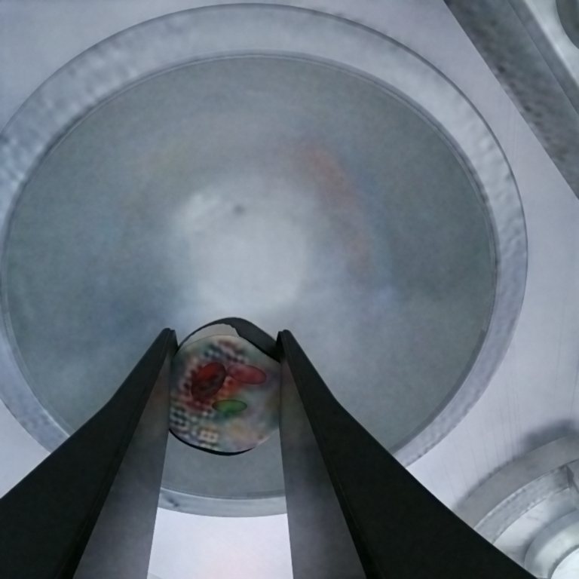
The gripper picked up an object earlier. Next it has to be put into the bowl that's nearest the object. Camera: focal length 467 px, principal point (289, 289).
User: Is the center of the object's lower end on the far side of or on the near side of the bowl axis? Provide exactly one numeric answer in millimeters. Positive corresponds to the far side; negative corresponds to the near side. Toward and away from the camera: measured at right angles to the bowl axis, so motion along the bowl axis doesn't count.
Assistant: 12.0
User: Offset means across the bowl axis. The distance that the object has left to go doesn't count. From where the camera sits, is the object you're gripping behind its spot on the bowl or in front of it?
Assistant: Behind
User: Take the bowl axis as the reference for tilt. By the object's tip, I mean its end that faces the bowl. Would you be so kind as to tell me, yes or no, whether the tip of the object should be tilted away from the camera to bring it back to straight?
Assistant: No
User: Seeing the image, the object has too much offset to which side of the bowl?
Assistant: The left
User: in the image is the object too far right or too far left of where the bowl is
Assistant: too far left
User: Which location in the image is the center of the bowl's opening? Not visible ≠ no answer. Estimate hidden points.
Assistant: (263, 325)
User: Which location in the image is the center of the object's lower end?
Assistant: (231, 366)
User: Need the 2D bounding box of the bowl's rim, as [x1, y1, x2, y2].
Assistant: [2, 56, 496, 499]
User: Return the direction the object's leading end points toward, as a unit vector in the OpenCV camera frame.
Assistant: [-0.13, -0.31, 0.94]
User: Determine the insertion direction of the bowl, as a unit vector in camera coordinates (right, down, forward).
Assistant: [-0.12, -0.42, 0.90]
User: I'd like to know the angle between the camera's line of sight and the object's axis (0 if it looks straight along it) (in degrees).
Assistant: 28°
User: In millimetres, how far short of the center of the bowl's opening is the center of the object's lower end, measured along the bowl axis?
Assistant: 2.1 mm
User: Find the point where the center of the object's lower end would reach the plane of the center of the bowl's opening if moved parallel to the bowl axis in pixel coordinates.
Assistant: (231, 362)
